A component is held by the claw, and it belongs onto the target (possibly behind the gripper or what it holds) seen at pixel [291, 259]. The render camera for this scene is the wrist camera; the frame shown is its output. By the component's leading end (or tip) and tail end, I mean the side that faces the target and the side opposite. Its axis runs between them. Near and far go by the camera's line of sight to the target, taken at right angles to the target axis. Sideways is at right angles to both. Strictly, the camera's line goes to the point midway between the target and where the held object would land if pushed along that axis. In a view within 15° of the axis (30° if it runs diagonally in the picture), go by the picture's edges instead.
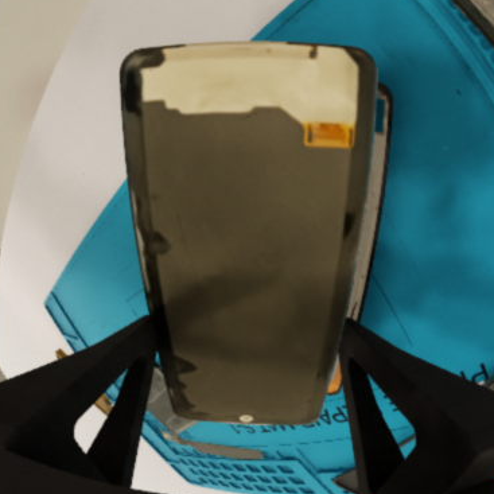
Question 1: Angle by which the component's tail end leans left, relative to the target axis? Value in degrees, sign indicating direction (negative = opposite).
-22.5
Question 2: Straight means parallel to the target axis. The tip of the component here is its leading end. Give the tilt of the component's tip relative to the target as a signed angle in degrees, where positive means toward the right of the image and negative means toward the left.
-22.5°
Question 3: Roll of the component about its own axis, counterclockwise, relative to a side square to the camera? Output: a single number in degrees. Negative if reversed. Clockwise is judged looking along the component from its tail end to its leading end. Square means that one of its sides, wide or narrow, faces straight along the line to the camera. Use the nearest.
4.0
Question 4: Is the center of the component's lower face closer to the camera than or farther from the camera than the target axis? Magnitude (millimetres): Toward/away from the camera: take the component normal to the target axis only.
4.1 mm closer
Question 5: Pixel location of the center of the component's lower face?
(247, 300)
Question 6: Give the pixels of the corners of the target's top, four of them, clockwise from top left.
(222, 78), (395, 82), (338, 398), (225, 358)
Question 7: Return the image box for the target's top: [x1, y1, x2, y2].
[222, 78, 395, 398]
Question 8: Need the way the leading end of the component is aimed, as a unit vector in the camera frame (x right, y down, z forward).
[0.06, -0.41, 0.91]
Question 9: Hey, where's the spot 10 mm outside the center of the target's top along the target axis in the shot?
(283, 269)
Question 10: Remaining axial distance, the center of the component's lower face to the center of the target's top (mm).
44.0 mm
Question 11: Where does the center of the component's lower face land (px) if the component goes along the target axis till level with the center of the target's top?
(293, 250)
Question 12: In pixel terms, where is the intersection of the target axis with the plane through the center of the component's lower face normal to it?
(245, 310)
